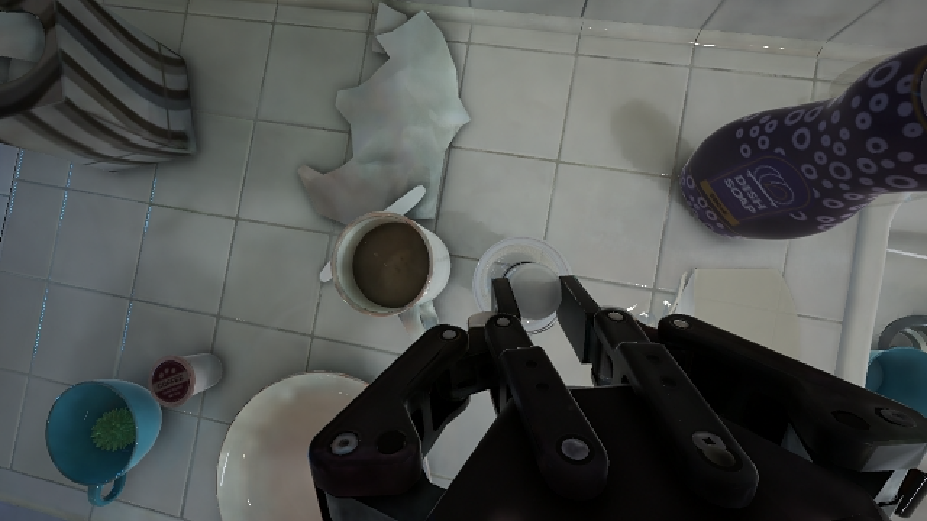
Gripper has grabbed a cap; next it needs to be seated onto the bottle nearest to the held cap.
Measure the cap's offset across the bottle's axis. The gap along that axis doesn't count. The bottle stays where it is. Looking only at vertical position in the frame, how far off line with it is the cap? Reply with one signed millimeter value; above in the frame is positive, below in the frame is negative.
-2.0 mm
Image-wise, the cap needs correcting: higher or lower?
Higher
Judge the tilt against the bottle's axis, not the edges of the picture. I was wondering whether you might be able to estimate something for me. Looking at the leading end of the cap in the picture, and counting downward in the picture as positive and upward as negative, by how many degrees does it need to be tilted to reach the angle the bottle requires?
-5°
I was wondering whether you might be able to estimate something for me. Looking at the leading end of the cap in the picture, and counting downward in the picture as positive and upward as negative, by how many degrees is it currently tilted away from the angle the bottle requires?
+5°
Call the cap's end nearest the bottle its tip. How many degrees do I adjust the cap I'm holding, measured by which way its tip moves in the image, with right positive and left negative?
8°
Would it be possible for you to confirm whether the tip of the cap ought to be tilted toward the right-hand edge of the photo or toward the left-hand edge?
It ought to be tilted toward the right-hand edge.
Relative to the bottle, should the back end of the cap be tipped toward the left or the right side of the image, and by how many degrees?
Toward the left side, 8 degrees
